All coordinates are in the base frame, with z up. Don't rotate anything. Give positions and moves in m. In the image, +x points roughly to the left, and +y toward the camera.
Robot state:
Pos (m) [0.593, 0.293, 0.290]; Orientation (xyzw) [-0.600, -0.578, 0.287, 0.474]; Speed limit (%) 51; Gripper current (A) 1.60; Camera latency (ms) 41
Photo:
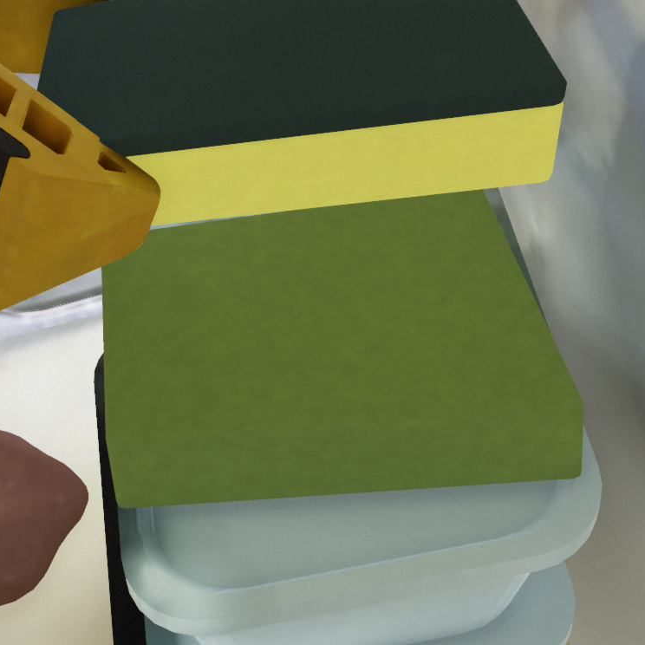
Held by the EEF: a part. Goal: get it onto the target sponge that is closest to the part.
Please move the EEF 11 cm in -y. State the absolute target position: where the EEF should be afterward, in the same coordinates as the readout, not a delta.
[0.593, 0.183, 0.290]
